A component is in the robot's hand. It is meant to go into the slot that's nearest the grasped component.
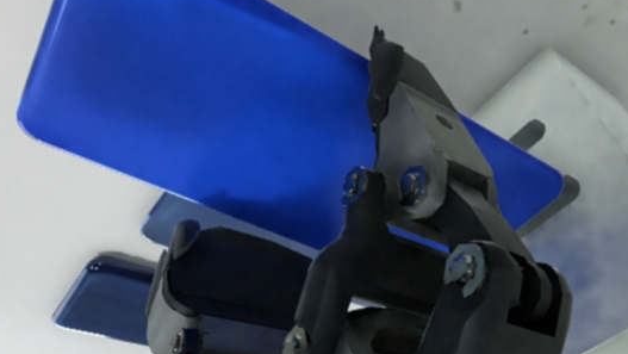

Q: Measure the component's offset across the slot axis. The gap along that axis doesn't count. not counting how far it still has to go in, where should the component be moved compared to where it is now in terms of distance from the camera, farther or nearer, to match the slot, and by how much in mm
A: farther, 3.8 mm
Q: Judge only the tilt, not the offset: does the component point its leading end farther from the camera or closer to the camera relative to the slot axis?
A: closer
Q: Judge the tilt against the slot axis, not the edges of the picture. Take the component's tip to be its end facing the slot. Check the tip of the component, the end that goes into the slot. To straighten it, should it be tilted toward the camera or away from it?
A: Away from it
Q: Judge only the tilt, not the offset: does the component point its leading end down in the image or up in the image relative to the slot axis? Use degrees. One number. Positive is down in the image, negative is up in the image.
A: 1
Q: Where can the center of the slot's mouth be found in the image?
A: (497, 240)
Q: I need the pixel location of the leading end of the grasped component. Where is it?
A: (497, 241)
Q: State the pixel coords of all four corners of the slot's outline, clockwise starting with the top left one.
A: (428, 278), (570, 168), (584, 192), (434, 302)
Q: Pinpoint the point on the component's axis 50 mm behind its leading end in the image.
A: (394, 193)
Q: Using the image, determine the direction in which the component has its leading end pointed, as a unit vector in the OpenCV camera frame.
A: [0.82, 0.42, 0.39]
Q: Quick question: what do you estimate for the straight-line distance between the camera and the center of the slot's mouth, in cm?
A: 21.3 cm
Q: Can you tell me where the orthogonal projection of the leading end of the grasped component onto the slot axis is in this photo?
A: (491, 238)
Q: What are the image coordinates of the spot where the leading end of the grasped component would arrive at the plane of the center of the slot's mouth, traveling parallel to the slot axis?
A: (503, 244)
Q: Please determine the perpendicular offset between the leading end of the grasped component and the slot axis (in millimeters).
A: 3.8 mm
